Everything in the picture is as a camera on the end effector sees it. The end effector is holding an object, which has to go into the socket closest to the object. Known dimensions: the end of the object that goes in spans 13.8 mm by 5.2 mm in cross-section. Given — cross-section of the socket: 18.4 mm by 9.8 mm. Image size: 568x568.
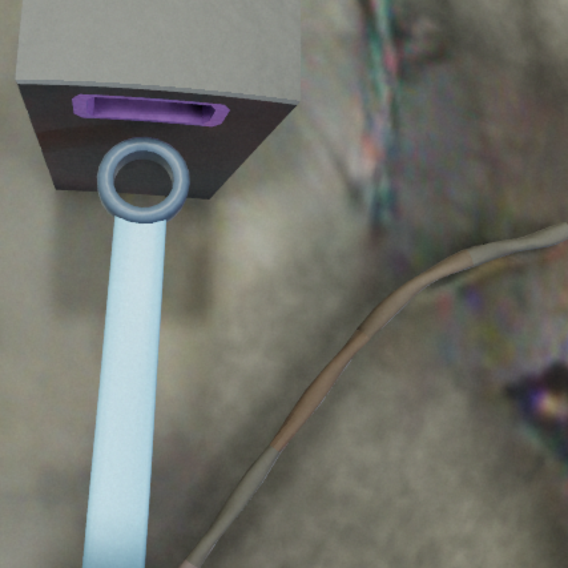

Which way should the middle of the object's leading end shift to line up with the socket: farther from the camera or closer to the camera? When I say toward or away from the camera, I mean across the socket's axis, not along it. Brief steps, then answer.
Leading end at (146, 140), socket at (149, 110)
Gap along the axis ≈ 3.2 mm
Pushed straight in, it lands at (147, 120)
Its miss has a component of 10.3 px farther from the camera
Scale that way ≈ 1.87 px/mm
Offset = 10.3 / 1.87 = 5.5 mm
Answer: Closer
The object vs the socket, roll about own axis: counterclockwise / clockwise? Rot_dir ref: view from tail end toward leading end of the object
Counterclockwise
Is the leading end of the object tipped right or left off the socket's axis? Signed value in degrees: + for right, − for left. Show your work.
Leading end at (146, 140)
50 mm back along its center line: (120, 470)
If it were straight, that would be at (127, 465)
The difference has a component of 6.3 px left
At about 6.65 px/mm, that's 6.3 / 6.65 = 0.9 mm
Its tail end leans asin(0.9 / 50) = 1° that way, so its leading end points right
Answer: 1
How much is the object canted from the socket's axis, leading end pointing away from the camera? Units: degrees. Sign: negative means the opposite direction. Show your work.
Leading end at (146, 140)
50 mm back along its center line: (120, 470)
If it were straight, that would be at (127, 465)
The difference has a component of 7.3 px closer to the camera
At about 1.38 px/mm, that's 7.3 / 1.38 = 5.3 mm
Its tail end leans asin(5.3 / 50) = 6° that way, so its leading end points farther from the camera
Answer: 6
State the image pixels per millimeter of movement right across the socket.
6.9
